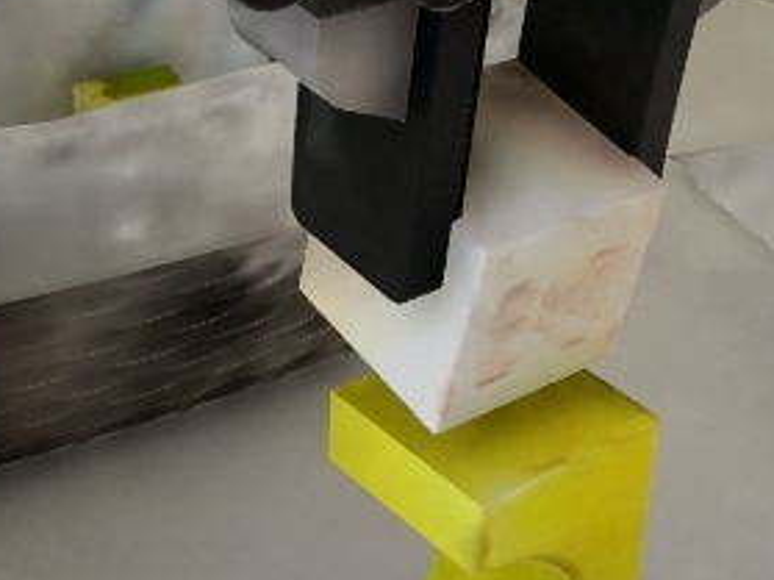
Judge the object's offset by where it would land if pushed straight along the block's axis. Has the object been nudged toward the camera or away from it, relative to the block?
Away from it

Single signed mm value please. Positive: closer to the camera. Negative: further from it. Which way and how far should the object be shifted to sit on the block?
6

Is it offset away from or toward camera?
Away

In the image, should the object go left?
No

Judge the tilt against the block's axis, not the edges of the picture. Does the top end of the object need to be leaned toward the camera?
No

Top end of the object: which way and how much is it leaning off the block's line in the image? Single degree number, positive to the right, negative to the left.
9°
